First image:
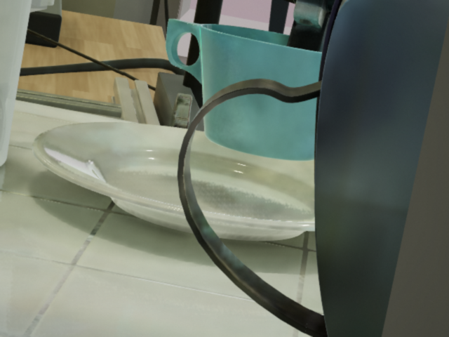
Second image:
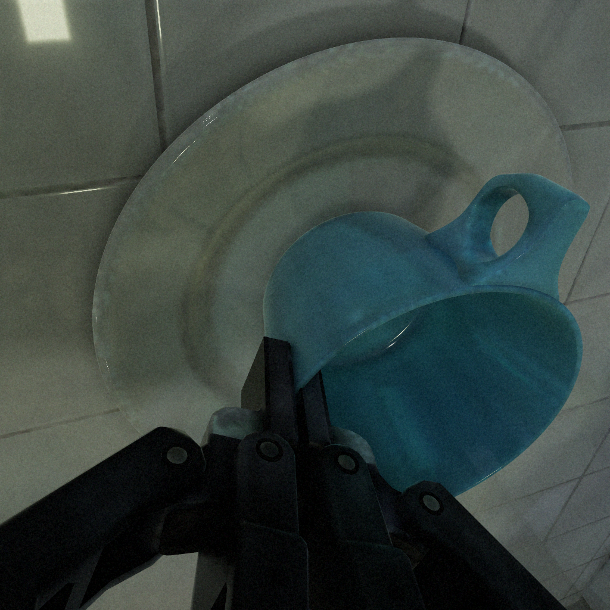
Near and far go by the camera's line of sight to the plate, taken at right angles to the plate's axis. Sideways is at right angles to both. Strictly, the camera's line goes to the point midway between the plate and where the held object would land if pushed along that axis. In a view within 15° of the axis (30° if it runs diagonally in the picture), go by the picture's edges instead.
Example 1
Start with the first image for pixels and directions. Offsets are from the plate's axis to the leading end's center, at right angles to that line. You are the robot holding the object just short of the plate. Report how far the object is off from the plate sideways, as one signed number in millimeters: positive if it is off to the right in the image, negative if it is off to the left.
+22.6 mm
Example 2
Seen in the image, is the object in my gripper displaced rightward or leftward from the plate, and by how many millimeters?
Rightward, 22.6 mm
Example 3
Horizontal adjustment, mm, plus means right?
-22.6 mm
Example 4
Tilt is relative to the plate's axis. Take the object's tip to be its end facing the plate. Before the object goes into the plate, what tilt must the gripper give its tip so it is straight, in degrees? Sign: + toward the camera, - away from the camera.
-3°
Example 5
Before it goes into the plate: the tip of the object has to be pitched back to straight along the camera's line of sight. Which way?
Away from the lens
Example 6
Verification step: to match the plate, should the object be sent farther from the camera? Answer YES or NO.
NO
